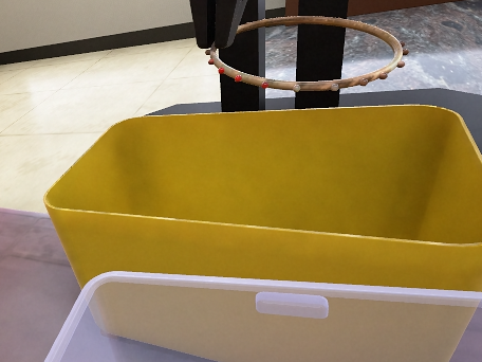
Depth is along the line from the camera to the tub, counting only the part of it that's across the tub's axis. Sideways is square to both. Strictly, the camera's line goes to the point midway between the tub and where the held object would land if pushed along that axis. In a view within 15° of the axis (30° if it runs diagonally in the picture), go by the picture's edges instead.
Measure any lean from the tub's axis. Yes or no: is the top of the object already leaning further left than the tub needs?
no

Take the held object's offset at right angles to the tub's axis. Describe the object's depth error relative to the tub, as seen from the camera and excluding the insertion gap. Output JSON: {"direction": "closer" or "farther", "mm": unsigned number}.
{"direction": "farther", "mm": 16}

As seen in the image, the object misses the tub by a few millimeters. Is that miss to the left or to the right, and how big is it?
To the right, 18 mm

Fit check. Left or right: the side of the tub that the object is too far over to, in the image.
Right

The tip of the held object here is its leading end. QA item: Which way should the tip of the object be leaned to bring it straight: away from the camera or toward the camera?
The tip should be leaned 8° toward the camera.

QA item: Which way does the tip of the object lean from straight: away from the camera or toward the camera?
The tip leans 8° away from the camera.

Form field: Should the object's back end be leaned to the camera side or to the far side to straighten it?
The back end should be leaned 8° to the far side.
